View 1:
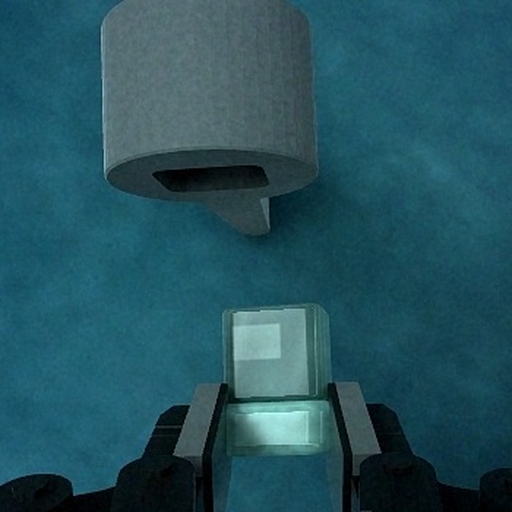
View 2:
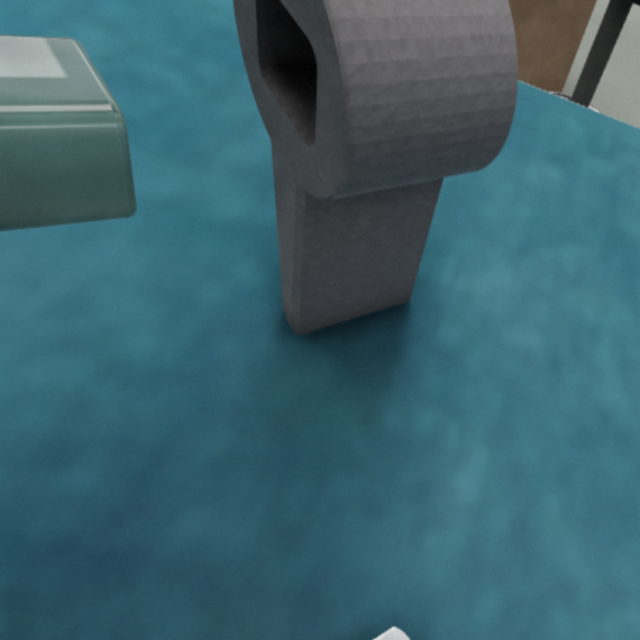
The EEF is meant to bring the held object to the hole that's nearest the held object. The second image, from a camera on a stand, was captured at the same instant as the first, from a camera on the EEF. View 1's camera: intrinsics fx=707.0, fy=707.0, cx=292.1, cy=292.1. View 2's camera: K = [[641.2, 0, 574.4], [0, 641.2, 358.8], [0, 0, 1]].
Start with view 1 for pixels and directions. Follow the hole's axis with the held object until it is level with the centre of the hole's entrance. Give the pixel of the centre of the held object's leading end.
(271, 174)
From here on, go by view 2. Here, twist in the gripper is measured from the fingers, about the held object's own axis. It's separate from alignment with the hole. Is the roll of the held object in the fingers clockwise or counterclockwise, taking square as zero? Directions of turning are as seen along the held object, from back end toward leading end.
counterclockwise
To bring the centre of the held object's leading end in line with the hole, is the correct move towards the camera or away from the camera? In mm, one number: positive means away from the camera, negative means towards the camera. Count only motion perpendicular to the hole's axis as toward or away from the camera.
+12
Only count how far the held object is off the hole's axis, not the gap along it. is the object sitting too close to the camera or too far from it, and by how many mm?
too close to the camera, 12 mm
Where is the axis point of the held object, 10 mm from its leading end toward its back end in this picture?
(23, 132)
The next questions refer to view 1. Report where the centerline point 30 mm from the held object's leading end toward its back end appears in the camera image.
(281, 444)
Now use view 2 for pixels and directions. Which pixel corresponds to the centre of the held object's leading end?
(108, 129)
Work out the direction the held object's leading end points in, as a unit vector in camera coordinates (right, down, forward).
[0.71, -0.27, 0.65]
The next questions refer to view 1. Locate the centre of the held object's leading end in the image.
(277, 311)
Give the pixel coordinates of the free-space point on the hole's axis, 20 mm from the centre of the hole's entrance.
(216, 263)
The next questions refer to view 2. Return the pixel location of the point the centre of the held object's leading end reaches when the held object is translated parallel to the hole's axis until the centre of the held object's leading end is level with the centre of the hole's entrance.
(319, 106)
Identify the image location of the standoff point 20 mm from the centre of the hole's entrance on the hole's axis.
(164, 72)
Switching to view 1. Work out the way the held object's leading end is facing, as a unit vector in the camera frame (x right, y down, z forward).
[-0.04, -0.98, 0.19]
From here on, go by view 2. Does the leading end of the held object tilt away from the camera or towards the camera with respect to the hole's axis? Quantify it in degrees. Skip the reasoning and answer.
away, 3°
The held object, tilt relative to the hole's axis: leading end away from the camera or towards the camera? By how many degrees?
away, 3°
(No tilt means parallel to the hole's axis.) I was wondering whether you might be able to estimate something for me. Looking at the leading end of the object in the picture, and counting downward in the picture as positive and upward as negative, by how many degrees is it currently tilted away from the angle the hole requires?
+5°
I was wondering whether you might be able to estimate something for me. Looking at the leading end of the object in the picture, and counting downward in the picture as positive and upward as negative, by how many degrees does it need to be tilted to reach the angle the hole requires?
-5°
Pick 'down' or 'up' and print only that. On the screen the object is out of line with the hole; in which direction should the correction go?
up
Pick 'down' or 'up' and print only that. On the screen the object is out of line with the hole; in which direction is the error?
down
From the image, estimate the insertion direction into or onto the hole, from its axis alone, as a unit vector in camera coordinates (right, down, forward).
[0.75, -0.33, 0.57]
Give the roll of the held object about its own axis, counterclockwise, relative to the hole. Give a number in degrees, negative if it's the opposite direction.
+5
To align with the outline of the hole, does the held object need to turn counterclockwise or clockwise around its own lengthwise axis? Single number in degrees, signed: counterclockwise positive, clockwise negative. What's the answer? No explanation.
-5
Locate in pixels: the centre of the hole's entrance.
(285, 64)
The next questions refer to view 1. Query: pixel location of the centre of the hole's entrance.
(213, 179)
